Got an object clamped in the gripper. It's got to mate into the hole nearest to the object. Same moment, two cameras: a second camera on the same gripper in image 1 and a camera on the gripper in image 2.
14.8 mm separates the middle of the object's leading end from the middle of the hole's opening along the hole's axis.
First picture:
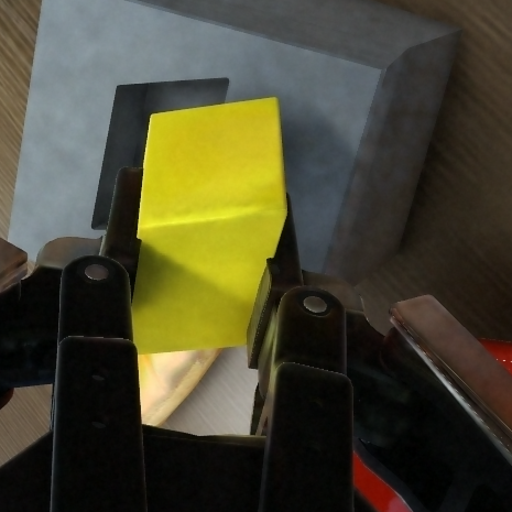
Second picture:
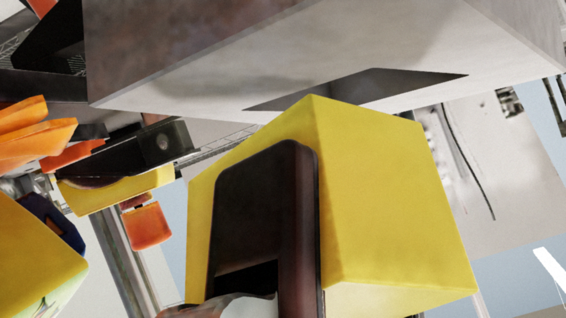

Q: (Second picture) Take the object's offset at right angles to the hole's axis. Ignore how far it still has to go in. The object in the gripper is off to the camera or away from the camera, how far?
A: To the camera, 11 mm.

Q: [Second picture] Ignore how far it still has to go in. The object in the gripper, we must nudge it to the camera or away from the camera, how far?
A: Away from the camera, 11 mm.

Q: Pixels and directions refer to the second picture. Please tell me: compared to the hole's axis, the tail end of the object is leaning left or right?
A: right

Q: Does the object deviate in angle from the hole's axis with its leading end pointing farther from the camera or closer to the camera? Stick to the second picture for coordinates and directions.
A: farther

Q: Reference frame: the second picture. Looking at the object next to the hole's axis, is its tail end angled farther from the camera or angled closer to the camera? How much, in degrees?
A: closer, 29 degrees
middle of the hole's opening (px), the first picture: (156, 158)
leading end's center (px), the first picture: (200, 173)
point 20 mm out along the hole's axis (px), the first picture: (124, 177)
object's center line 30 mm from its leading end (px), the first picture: (194, 264)
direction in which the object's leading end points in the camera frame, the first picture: [0.07, -0.67, 0.74]
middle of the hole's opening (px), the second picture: (349, 93)
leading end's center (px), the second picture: (299, 153)
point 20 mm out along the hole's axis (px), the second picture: (359, 173)
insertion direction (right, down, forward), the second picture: [-0.11, -0.99, 0.11]
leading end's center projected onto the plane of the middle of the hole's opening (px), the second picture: (292, 90)
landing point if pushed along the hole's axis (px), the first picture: (219, 159)
